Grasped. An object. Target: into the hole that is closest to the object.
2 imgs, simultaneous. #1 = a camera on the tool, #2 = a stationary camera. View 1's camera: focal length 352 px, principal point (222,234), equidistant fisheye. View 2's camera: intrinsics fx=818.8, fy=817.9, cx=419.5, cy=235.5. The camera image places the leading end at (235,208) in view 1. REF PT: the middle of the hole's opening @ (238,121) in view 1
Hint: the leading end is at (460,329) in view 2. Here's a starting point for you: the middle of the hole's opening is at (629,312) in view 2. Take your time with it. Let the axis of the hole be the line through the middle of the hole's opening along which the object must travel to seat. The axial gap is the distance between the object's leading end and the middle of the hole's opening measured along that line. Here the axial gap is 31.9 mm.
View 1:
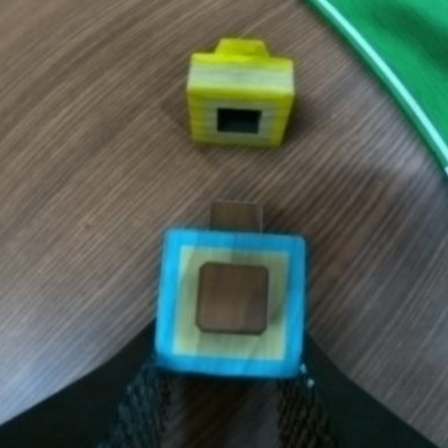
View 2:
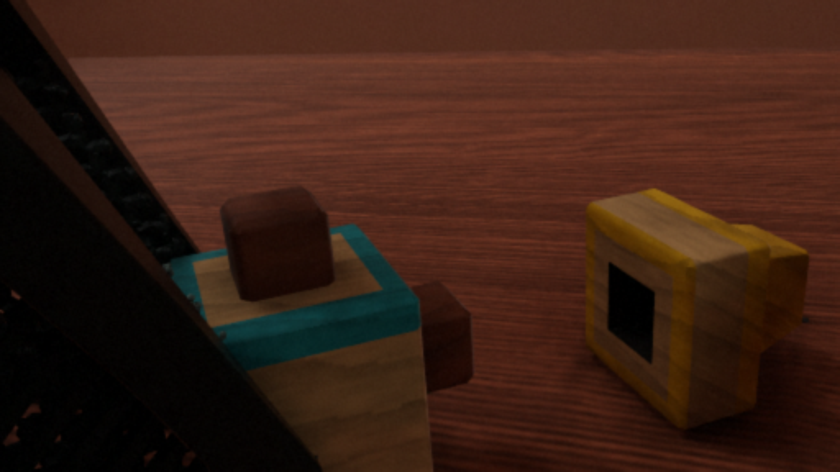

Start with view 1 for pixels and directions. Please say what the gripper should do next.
Shift the object 5.0 mm to the far side. Then guide it straight in.
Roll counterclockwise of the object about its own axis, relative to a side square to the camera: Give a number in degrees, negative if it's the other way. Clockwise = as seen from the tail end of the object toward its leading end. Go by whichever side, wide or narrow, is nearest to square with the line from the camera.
-1
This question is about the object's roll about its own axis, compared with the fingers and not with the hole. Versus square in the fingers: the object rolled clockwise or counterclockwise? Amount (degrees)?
1° clockwise
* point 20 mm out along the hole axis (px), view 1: (235,176)
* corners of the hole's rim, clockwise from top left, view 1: (216,107), (262,110), (258,134), (216,131)
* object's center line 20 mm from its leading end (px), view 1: (231,281)
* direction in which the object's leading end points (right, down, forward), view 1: [0.06, -0.96, 0.28]
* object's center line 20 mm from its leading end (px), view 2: (340,358)
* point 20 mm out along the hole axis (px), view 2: (526,338)
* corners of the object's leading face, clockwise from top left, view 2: (442,275), (475,309), (479,385), (447,346)
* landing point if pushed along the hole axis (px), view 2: (631,287)
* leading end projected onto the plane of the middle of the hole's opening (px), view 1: (240,112)
